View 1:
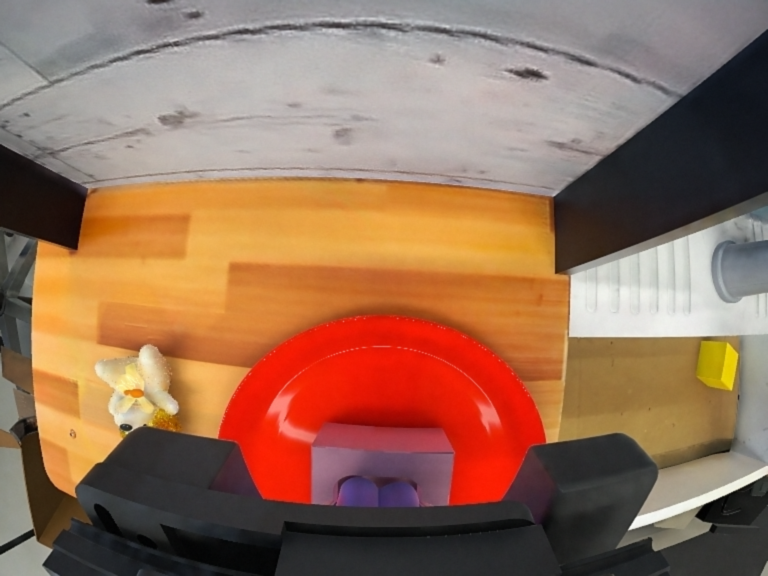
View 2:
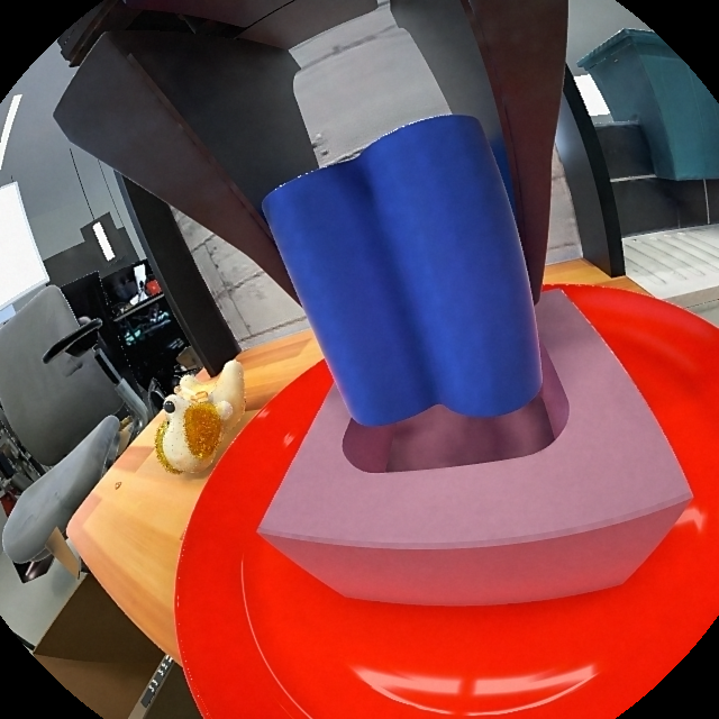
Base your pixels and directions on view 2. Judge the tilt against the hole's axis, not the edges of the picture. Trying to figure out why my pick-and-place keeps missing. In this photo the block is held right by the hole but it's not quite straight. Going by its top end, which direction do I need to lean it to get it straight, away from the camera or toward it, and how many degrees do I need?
Toward the camera, 6°

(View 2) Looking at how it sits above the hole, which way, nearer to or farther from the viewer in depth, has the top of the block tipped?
Away from the viewer

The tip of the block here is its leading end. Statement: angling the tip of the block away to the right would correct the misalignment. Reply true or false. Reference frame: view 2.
true

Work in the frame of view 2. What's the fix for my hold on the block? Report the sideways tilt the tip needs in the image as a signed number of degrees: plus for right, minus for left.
2°

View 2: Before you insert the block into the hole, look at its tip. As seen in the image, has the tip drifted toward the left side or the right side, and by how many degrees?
The left side, 2 degrees

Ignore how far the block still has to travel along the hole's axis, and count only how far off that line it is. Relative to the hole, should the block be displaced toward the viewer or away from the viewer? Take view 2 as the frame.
Toward the viewer

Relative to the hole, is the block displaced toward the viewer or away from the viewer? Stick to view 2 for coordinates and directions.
Away from the viewer

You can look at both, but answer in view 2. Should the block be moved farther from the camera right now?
No

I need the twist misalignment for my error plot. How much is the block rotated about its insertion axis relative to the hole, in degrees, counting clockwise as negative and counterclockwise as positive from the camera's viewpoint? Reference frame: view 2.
-5°

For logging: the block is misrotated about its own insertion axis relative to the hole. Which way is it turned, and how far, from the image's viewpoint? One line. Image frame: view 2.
clockwise 5 degrees

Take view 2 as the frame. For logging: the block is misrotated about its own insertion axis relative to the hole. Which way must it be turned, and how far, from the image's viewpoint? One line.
counterclockwise 5 degrees
